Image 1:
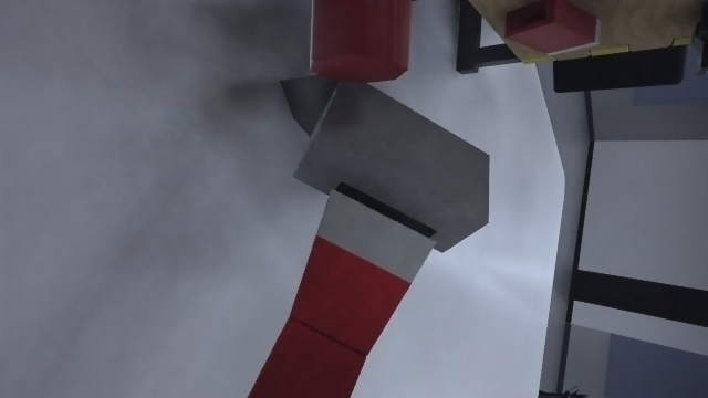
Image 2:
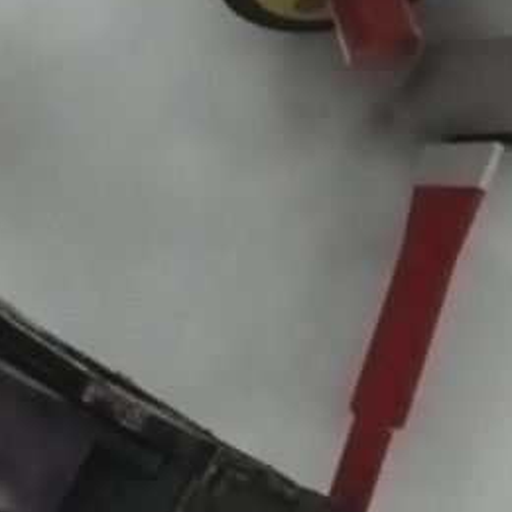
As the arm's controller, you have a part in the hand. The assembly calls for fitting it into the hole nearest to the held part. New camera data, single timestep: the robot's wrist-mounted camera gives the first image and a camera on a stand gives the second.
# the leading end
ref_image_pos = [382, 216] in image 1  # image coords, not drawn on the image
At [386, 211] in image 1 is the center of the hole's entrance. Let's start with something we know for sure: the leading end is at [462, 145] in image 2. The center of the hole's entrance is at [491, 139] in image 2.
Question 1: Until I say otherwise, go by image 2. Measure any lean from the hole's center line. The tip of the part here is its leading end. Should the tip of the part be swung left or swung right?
It should be swung right.
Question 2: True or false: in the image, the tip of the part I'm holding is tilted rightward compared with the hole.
False
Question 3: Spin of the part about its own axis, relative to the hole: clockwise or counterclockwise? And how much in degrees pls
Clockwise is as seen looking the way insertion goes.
counterclockwise, 10°
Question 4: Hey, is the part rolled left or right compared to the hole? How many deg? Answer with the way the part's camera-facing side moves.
left, 10°
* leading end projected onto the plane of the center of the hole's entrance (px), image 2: [471, 124]
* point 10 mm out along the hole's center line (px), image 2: [479, 168]
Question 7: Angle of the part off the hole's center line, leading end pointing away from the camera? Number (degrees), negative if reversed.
-16
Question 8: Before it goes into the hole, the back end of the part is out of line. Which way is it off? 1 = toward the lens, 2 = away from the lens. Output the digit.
2
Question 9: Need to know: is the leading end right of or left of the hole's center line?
left
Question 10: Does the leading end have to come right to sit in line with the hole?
yes
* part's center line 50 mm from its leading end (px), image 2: [403, 331]
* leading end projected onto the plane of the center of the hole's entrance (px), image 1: [388, 194]
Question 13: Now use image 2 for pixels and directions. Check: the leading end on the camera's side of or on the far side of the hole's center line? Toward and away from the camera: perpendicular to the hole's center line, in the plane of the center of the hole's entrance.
camera's side
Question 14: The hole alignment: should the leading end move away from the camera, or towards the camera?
away
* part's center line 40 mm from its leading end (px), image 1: [304, 385]
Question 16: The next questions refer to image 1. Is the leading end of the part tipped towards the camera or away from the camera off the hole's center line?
towards
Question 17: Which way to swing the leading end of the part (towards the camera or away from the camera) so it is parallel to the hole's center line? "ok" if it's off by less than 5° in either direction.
away
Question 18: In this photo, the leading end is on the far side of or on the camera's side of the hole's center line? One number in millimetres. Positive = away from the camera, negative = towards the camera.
-7.0
